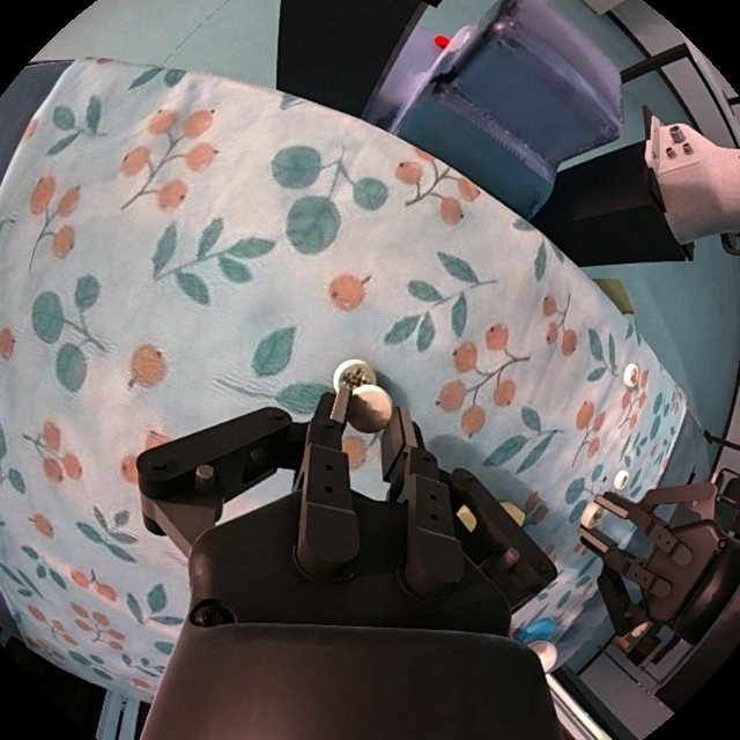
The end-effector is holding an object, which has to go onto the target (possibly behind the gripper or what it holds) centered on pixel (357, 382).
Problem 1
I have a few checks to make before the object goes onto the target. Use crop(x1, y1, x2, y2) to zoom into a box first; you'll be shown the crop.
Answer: crop(280, 350, 410, 480)
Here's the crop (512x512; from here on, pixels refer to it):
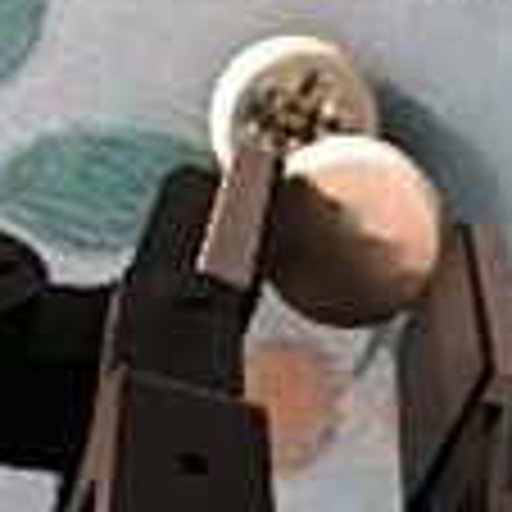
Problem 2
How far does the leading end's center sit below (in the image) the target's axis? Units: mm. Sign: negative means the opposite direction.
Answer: +10
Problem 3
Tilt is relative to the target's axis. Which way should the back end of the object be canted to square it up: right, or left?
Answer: It should be canted right.
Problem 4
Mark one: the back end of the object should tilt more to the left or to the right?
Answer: right
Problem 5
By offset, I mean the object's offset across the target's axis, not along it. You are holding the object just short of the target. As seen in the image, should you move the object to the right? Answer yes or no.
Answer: No
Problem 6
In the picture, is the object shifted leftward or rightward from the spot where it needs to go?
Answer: It's shifted rightward.
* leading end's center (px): (347, 222)
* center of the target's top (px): (303, 128)
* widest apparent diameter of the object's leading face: 177 px
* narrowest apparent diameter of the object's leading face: 170 px
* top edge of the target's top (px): (303, 45)
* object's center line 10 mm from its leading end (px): (352, 244)
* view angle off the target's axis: 17.4°
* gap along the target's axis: 13 mm
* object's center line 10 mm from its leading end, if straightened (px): (367, 243)
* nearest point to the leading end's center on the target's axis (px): (326, 149)
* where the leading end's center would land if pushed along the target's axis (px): (323, 196)
